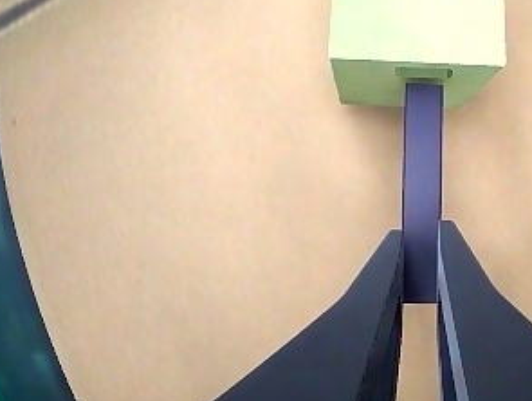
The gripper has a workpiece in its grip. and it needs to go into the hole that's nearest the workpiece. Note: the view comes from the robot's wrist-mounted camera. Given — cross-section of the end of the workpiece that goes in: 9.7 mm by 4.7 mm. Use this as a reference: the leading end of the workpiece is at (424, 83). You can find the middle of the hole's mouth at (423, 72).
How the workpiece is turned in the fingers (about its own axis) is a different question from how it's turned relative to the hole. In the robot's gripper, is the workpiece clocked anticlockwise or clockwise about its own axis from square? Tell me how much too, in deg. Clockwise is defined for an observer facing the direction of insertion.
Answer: clockwise, 7°
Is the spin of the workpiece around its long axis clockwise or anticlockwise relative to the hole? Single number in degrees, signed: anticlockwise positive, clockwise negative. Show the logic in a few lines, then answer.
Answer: Across its leading end, its midline runs from (405, 82) to (444, 84)
Matched to the hole, that would run from (405, 82) to (444, 84)
So it's rolled about 0°
Final answer: 0
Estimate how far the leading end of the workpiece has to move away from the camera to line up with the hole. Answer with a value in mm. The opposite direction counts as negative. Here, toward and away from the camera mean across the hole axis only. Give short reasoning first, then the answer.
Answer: Leading end at (424, 83), hole at (423, 72)
Gap along the axis ≈ 1.2 mm
Pushed straight in, it lands at (424, 78)
Its miss has a component of 5.7 px further from the camera
Scale that way ≈ 1.05 px/mm
Offset = 5.7 / 1.05 = 5.4 mm
Final answer: -5.4
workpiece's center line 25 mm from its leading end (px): (422, 187)
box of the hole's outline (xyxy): [394, 66, 452, 78]
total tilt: 1°
